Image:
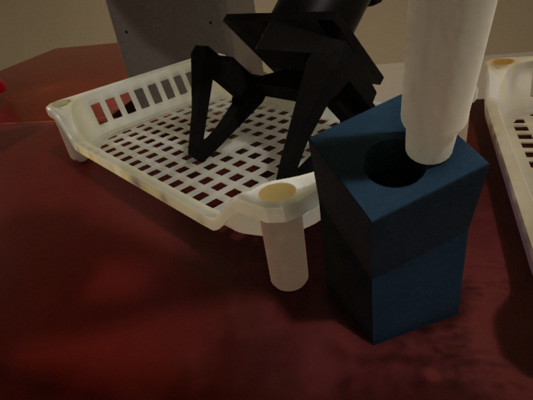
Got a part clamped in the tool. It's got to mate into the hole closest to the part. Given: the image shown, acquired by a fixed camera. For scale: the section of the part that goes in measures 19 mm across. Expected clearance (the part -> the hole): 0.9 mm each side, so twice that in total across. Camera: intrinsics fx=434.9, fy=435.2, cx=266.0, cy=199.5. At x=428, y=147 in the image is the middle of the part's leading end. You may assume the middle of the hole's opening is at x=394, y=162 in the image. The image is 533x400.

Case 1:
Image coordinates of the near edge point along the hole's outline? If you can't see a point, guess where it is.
x=391, y=187
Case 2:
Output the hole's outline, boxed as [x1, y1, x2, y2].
[362, 138, 427, 187]
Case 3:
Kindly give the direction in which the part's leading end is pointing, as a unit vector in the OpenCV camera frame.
[0.20, 0.56, 0.80]
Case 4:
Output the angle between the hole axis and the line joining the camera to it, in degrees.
39.8 degrees
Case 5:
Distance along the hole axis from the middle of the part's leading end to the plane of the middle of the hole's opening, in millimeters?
1 mm
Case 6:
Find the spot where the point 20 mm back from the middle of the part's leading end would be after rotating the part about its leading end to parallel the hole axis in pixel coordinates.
x=435, y=101
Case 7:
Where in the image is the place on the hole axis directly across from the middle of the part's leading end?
x=394, y=159
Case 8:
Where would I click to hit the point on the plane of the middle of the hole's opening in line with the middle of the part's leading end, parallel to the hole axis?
x=428, y=149
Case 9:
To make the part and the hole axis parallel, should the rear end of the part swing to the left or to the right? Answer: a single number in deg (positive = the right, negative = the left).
-0.3
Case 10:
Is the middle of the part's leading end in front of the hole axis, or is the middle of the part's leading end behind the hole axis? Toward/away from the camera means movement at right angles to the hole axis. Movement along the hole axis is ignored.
behind
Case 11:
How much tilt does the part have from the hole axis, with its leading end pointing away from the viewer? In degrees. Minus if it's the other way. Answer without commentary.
+0.7
